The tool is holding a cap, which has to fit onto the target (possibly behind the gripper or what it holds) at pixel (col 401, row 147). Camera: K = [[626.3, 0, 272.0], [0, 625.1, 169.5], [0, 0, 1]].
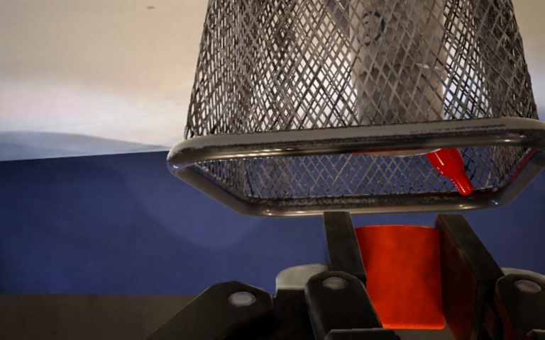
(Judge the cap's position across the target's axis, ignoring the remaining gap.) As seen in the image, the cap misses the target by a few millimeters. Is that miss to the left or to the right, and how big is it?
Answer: To the left, 4 mm
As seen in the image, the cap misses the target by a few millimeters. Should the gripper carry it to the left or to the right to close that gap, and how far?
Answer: To the right, 4 mm
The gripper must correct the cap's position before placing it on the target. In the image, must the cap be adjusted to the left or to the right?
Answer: To the right
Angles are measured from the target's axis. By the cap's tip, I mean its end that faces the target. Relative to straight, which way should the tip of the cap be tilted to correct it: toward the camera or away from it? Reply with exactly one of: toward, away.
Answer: toward
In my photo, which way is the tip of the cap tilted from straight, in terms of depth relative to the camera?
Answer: Away from the camera
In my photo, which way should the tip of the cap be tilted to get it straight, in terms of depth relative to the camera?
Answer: Toward the camera
